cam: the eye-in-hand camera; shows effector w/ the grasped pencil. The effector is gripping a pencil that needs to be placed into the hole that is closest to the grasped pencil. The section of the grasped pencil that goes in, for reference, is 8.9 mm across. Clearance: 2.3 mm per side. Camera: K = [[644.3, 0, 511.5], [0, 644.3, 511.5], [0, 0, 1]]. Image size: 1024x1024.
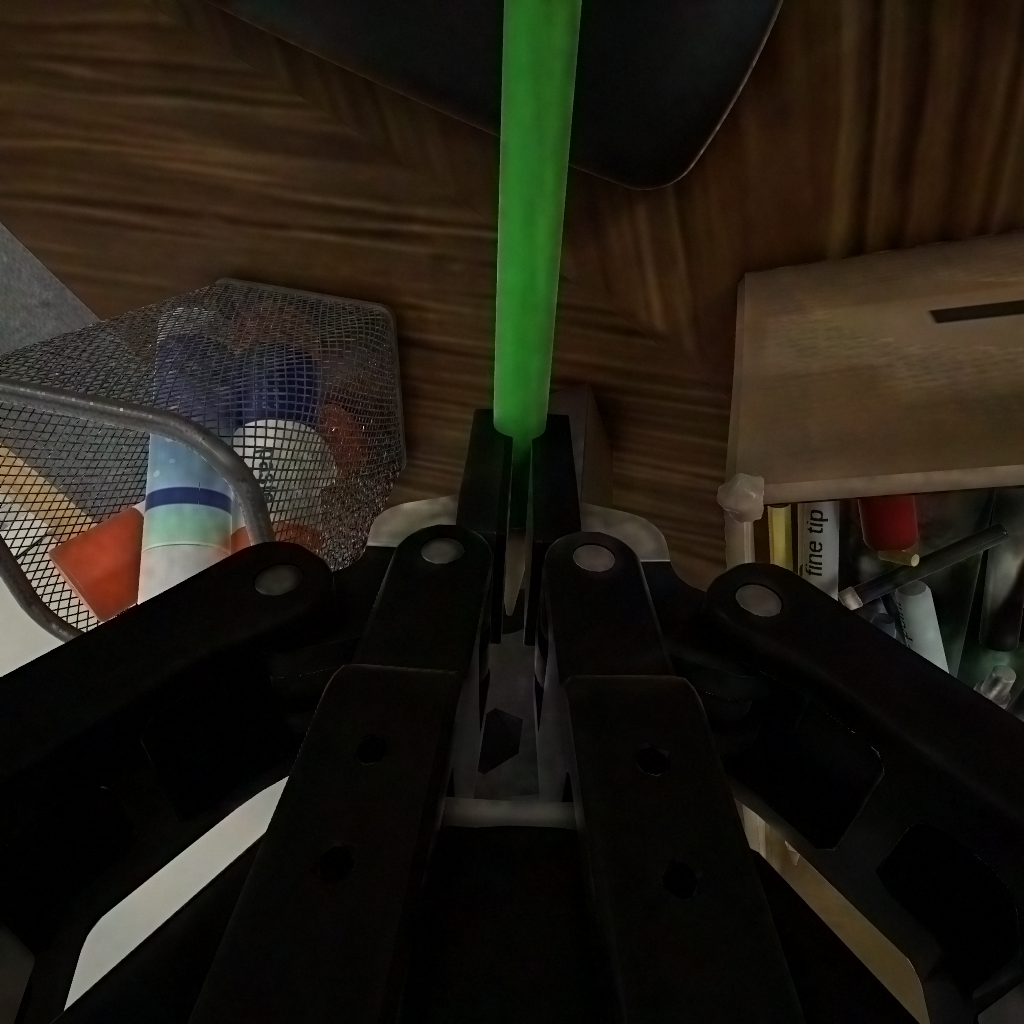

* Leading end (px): (509, 613)
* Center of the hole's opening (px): (512, 610)
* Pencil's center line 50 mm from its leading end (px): (521, 391)
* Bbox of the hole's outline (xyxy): [483, 588, 542, 634]
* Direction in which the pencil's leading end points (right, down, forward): [-0.04, 0.82, 0.57]
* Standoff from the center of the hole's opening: 3 mm
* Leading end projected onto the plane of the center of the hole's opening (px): (514, 623)
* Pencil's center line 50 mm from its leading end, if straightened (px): (403, 407)

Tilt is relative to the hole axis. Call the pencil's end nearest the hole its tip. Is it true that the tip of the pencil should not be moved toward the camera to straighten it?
No

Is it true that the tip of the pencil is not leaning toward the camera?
Yes

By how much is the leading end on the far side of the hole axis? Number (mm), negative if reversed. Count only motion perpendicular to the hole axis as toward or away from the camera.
-4

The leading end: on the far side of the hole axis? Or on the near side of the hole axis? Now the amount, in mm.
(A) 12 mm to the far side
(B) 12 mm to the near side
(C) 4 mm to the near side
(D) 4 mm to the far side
C

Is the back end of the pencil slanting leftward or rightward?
It slants rightward.

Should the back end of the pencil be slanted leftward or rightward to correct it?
It should be slanted leftward.
